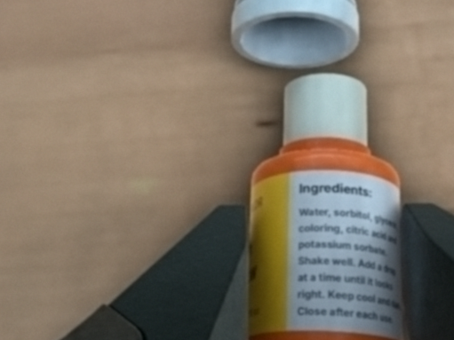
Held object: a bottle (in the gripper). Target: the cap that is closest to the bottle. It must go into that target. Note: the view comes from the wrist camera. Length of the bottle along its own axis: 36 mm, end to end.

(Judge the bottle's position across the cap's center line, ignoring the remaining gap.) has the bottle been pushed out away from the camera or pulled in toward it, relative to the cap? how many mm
pushed out away from the camera, 1.6 mm

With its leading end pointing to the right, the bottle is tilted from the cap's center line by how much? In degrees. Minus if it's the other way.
0

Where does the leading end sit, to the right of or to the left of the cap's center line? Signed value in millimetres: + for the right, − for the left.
4.2

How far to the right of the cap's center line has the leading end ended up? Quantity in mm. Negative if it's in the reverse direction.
4.2

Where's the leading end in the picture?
x=325, y=91

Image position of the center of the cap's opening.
x=294, y=42

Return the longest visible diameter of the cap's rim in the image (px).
107

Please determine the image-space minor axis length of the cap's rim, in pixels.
48

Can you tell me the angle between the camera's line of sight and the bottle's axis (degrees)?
66

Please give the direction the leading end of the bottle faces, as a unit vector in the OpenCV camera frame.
[0.05, -0.94, 0.35]

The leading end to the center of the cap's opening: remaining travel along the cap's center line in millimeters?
6.5 mm

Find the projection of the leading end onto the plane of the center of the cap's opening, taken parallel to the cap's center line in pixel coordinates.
x=325, y=47

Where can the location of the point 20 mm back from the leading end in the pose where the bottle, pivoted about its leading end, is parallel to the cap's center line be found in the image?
x=324, y=236
